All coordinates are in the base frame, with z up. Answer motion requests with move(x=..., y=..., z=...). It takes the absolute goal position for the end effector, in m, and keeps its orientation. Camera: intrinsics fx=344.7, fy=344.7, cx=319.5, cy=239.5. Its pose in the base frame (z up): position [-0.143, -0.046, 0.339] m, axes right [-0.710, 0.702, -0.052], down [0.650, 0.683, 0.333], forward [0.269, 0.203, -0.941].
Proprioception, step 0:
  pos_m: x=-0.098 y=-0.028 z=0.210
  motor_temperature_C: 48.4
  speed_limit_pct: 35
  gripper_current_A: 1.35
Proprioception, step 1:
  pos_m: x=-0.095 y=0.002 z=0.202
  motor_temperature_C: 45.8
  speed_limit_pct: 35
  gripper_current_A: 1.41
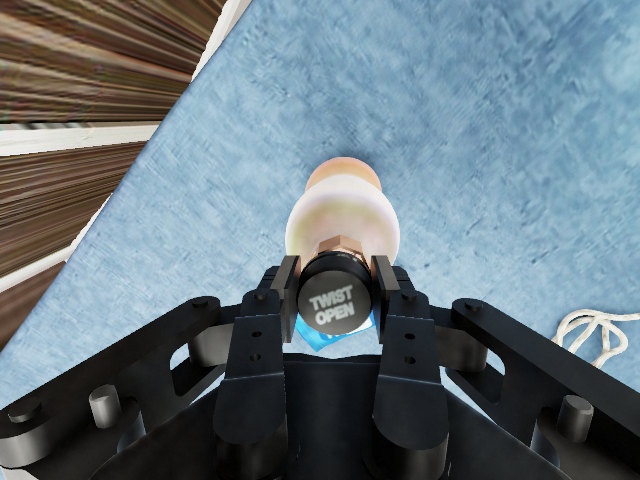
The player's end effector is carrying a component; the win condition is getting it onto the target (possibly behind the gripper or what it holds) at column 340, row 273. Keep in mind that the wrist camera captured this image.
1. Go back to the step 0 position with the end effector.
move(x=-0.098, y=-0.028, z=0.210)
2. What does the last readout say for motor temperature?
45.8 C
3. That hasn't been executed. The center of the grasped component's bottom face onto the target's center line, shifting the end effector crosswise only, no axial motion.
move(x=-0.100, y=0.000, z=0.202)
